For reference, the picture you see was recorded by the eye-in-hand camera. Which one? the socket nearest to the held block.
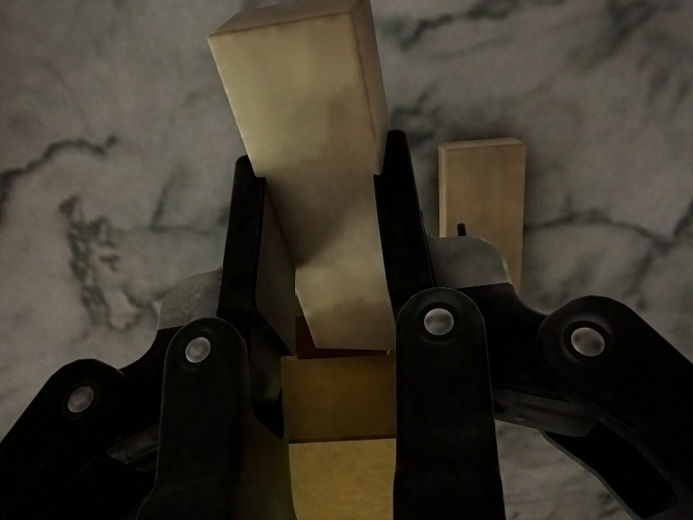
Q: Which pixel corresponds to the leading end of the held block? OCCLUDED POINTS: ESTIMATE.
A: (368, 328)

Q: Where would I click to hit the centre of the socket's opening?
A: (337, 334)

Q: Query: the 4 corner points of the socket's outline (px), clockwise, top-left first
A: (290, 316), (385, 311), (390, 354), (285, 360)

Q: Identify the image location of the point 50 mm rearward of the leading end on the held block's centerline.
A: (323, 150)

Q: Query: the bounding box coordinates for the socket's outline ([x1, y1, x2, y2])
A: [285, 311, 390, 360]

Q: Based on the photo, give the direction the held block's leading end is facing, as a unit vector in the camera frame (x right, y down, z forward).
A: [0.20, 0.77, 0.60]

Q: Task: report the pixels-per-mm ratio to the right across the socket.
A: 3.9

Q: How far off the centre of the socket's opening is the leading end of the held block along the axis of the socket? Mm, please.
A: 3 mm

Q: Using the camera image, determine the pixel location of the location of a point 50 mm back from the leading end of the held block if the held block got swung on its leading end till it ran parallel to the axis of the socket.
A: (357, 144)

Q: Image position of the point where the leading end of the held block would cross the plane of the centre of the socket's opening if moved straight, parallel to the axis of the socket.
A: (369, 336)

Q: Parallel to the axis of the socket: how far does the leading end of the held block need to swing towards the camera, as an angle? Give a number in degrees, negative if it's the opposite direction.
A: +1

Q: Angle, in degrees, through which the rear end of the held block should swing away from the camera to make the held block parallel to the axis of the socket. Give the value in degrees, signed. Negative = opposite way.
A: +1

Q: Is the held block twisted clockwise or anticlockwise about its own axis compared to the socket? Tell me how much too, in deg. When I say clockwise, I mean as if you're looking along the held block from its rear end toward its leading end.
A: clockwise, 13 degrees

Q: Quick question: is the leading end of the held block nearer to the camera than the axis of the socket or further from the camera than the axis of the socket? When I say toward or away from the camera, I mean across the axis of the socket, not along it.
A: nearer

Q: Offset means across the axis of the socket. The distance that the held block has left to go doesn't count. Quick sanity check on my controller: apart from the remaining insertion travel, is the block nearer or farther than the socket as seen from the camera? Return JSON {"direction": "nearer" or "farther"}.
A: {"direction": "nearer"}

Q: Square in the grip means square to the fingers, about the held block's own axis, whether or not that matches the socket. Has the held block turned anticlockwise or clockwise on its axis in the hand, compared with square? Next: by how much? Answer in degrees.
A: clockwise, 11 degrees

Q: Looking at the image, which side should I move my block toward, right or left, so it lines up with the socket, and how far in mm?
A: Left, 8 mm

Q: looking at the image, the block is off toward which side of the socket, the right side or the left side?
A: the right side

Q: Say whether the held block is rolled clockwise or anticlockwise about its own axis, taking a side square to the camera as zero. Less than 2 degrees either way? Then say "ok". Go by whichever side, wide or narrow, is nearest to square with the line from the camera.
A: clockwise

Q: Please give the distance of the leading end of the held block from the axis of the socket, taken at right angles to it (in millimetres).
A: 8 mm
